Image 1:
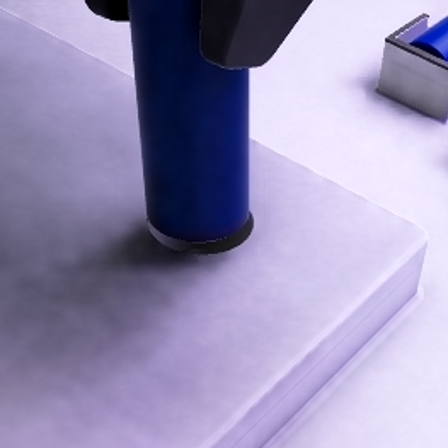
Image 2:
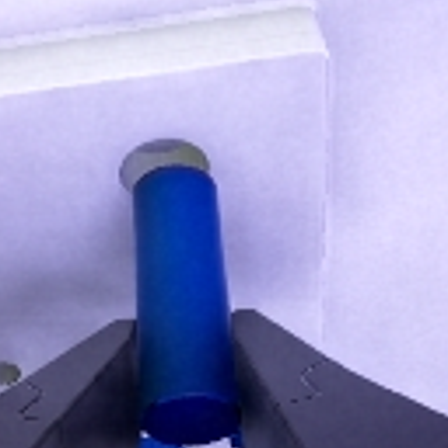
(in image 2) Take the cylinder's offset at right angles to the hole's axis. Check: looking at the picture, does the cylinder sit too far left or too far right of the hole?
Too far right
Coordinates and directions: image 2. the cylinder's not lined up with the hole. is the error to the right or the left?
to the right
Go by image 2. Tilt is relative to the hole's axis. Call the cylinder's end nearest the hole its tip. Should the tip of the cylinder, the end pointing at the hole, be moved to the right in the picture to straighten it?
No
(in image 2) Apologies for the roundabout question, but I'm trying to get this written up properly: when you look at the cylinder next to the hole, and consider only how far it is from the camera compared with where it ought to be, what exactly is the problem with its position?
It's too far from the camera
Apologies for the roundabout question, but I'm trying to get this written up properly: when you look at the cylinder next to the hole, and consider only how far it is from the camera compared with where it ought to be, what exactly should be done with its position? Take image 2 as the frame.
Move it closer to the camera
